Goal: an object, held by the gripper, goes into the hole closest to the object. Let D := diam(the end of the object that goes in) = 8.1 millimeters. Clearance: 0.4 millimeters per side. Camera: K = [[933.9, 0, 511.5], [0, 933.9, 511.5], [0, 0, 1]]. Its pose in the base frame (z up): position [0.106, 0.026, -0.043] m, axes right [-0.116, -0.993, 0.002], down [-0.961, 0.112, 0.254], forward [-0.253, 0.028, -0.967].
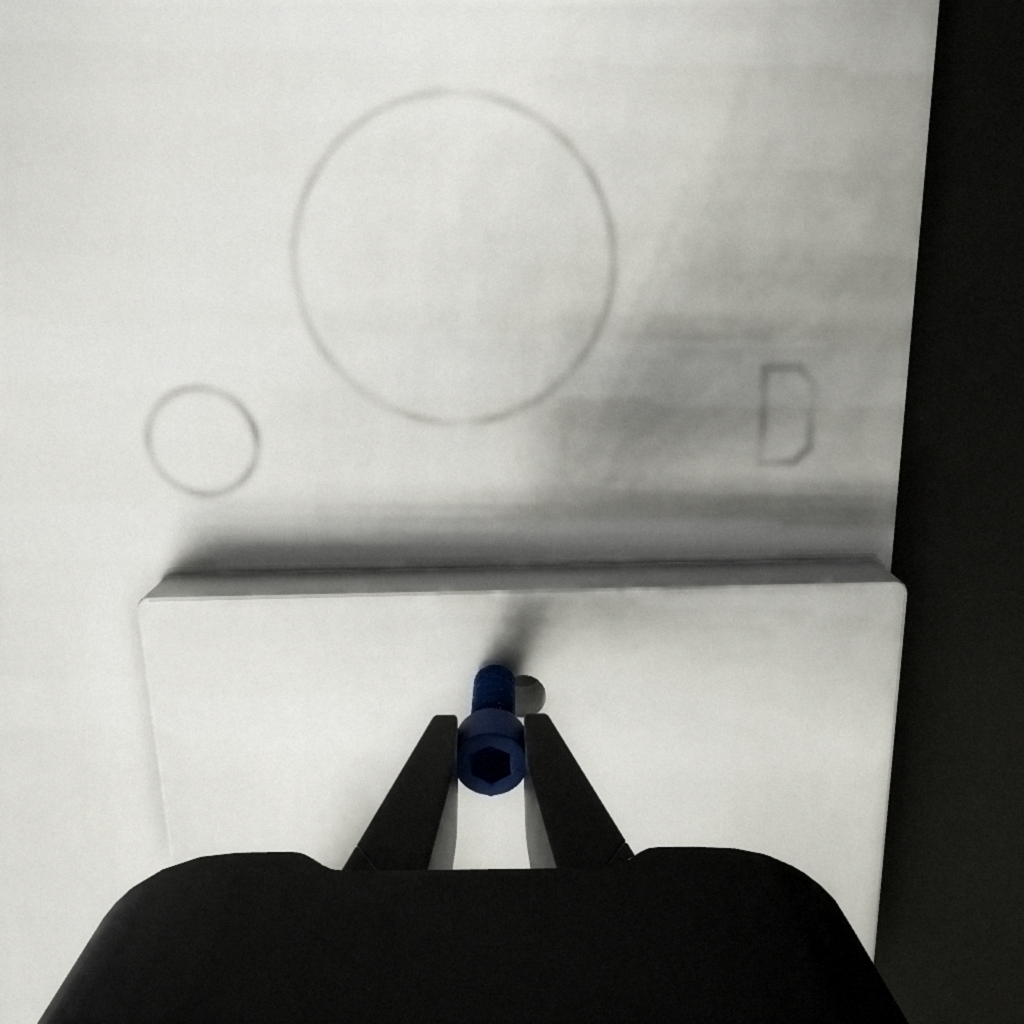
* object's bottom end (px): (494, 681)
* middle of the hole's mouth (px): (523, 696)
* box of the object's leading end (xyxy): [473, 662, 515, 699]
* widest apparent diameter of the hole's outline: 45 px
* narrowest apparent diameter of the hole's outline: 41 px
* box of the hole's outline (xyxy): [500, 675, 545, 716]
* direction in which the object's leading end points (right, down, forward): [0.01, -0.33, 0.94]
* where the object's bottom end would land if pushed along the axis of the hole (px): (494, 680)
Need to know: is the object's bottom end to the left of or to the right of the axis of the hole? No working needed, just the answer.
left
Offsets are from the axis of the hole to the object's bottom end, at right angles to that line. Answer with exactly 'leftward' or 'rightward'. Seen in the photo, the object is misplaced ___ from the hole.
leftward
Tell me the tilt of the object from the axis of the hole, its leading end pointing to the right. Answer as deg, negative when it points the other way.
0
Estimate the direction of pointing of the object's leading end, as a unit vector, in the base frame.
[0.08, -0.02, -1.00]
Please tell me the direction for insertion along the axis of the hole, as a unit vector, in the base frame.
[0.00, 0.00, -1.00]
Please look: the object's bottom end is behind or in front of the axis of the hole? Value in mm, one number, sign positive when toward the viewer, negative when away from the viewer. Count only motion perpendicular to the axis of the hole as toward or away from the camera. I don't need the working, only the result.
4
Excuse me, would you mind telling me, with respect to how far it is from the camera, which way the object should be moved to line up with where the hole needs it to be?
Farther from the camera
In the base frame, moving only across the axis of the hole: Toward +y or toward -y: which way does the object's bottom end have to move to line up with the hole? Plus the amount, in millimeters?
5 mm -y
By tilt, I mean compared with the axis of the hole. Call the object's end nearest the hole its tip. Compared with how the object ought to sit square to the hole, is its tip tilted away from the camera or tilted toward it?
Toward it
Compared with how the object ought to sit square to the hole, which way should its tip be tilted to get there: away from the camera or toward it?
Away from the camera
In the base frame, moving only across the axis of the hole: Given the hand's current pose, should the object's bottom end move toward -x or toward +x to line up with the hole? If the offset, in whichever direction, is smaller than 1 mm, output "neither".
-x
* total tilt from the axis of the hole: 5 degrees
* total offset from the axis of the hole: 7 mm
